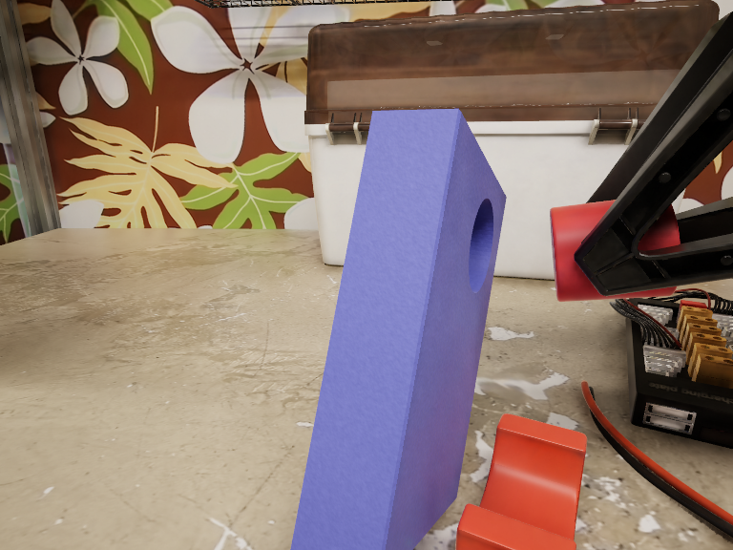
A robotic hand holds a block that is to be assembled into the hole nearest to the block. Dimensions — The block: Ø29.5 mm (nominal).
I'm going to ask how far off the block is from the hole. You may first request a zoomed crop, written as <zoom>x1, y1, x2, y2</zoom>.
<zoom>460, 170, 730, 440</zoom>
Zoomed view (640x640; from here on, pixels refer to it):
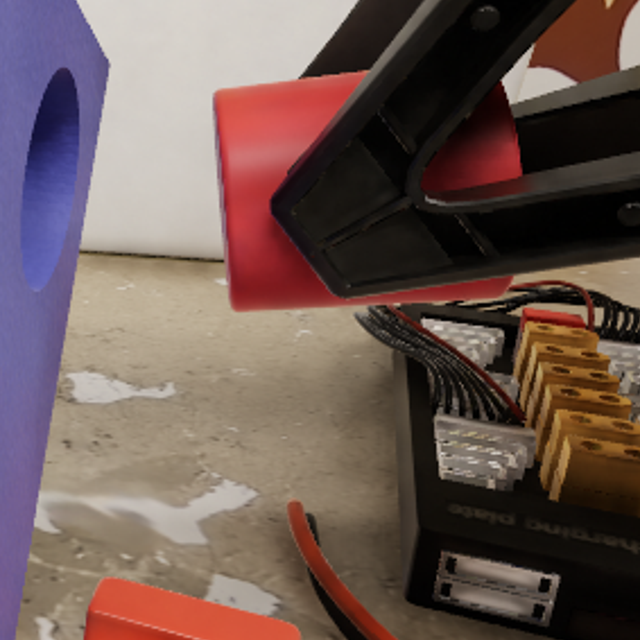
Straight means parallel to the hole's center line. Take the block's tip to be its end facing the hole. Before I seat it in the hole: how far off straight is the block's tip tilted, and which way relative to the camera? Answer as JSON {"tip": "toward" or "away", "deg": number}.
{"tip": "toward", "deg": 6}
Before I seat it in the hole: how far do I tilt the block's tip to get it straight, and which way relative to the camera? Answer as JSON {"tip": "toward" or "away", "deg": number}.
{"tip": "away", "deg": 6}
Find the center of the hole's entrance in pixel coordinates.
[52, 180]
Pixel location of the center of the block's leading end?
[221, 201]
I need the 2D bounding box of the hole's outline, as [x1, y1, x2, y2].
[20, 67, 79, 290]
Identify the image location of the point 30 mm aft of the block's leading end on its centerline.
[486, 178]
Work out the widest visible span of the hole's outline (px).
225 px
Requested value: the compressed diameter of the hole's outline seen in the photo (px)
51 px
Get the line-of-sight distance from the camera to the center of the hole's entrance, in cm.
15.9 cm
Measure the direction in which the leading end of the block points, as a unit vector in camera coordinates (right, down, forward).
[-0.93, 0.08, 0.36]
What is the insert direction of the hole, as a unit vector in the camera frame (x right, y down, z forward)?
[-0.89, -0.13, 0.44]
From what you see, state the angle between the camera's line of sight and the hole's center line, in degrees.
77°
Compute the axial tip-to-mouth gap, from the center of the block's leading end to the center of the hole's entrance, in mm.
22 mm
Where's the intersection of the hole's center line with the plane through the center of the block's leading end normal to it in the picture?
[222, 198]
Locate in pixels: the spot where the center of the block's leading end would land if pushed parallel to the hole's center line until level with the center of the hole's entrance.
[51, 182]
